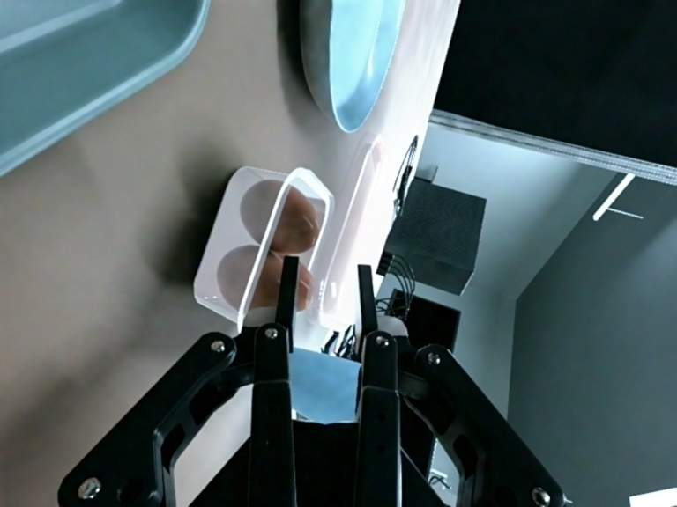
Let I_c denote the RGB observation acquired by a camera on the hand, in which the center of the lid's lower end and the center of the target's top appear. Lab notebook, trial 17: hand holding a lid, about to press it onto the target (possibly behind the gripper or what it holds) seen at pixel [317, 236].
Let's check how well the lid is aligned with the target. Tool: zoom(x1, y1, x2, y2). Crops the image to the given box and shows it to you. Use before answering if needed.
zoom(190, 70, 470, 350)
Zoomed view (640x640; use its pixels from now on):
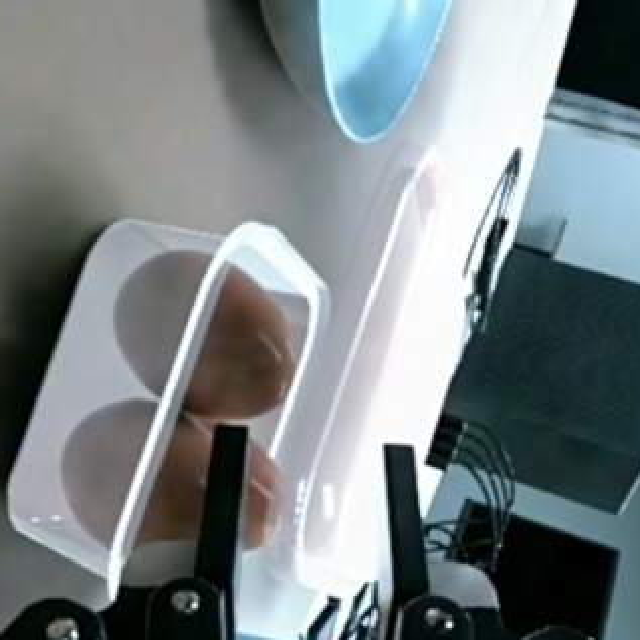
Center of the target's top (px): (290, 380)
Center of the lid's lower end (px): (369, 393)
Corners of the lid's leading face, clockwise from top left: (409, 89), (439, 298), (342, 599), (241, 566)
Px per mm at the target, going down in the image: 3.8
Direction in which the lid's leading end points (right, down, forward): [-0.93, -0.26, 0.25]
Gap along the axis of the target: 21.6 mm
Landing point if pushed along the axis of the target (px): (291, 367)

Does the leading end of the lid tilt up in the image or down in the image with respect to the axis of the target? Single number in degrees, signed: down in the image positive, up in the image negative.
3.0

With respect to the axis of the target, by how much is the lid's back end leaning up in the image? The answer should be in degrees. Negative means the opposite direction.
3.0

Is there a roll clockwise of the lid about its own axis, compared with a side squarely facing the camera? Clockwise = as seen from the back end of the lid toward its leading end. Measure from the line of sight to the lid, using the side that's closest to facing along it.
Yes

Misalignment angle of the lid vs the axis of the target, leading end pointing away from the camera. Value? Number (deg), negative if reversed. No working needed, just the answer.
2.6

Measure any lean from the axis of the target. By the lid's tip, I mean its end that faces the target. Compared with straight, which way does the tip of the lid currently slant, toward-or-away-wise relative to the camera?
Away from the camera

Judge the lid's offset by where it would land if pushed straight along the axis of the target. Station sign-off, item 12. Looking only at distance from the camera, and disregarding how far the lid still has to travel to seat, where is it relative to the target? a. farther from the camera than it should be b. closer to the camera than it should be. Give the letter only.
b

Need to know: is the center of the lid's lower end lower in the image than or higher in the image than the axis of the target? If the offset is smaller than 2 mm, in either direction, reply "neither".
Higher

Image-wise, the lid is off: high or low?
High
